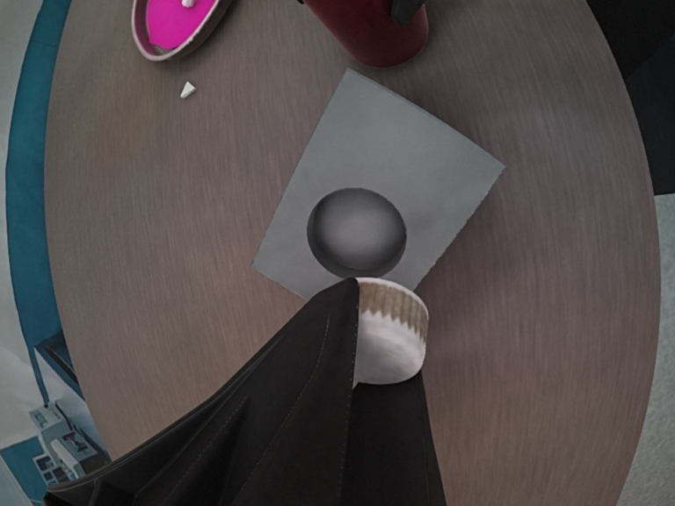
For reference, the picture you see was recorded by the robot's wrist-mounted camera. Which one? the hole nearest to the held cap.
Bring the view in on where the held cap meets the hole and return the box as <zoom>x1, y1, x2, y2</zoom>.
<zoom>220, 90, 500, 370</zoom>
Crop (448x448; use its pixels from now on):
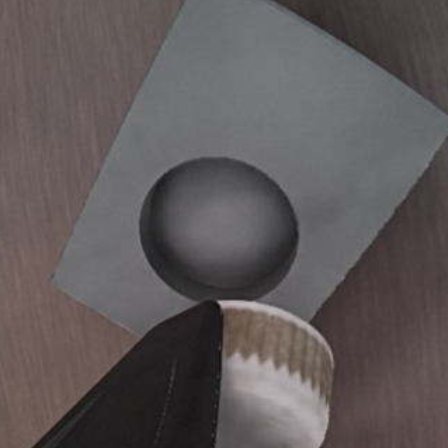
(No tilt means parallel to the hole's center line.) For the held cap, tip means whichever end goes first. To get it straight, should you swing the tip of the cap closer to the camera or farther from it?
farther
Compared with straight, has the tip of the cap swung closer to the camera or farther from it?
closer
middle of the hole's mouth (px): [217, 236]
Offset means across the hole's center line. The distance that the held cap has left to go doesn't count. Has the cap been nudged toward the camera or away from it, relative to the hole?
Away from it
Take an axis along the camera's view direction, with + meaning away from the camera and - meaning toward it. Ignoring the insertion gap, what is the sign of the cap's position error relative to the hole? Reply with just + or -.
+
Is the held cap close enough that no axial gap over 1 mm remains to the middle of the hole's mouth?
no
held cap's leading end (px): [246, 358]
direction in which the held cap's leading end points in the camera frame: [0.23, -0.67, 0.70]
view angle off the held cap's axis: 54°
